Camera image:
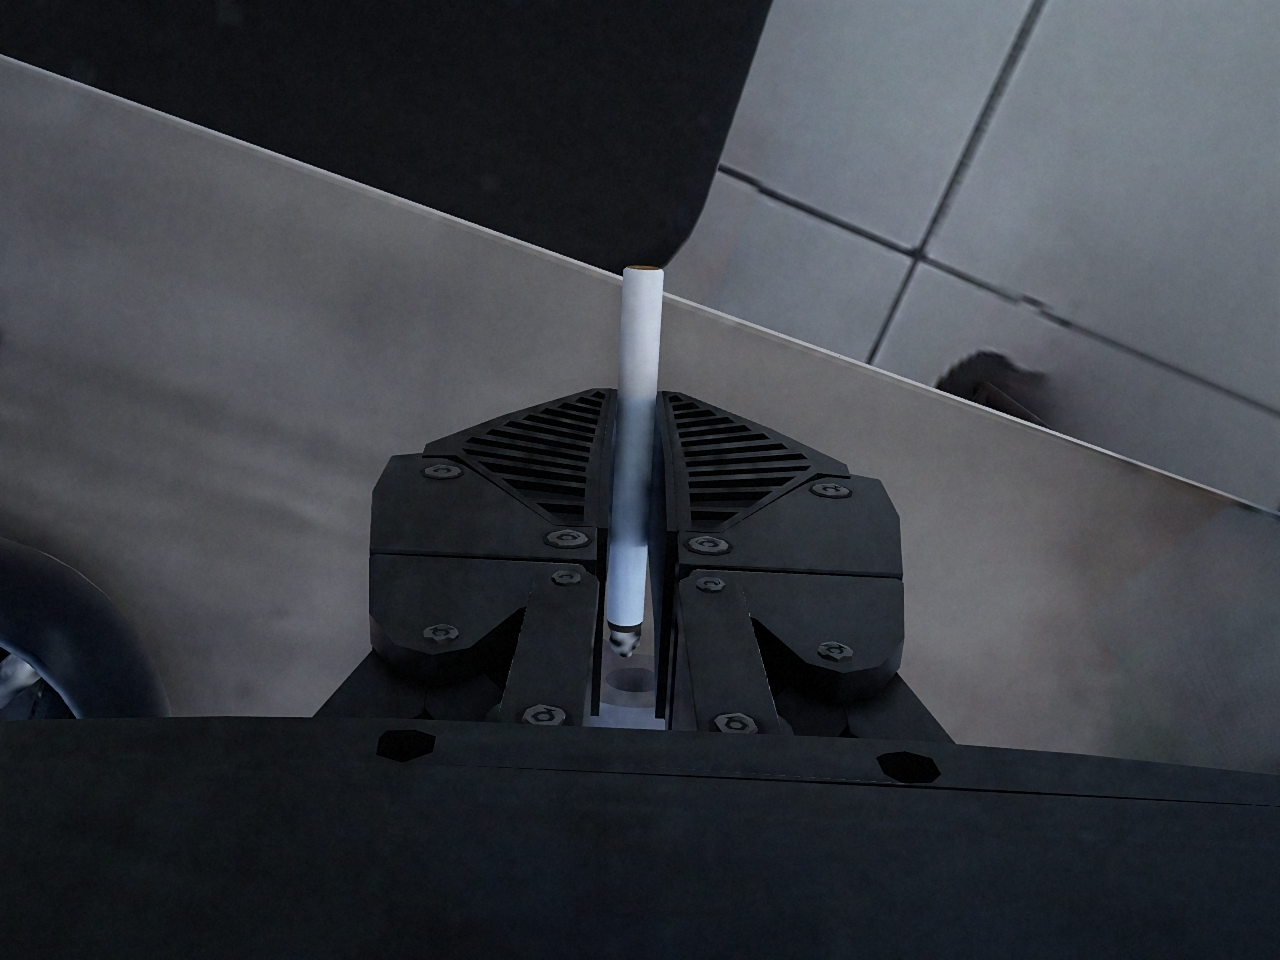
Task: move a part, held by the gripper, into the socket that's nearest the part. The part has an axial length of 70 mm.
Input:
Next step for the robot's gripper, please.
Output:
Tilt the part's back end 4° further from the camera, pivoting on its leading end. Move the part 2.4 mm to the right and 4.4 mm nearer to the camera. Then guide it straight in.
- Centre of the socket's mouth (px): [634, 679]
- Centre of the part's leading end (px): [622, 654]
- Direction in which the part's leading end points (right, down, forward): [-0.05, 0.95, 0.31]
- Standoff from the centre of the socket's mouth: 2.7 mm
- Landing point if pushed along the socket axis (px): [622, 668]
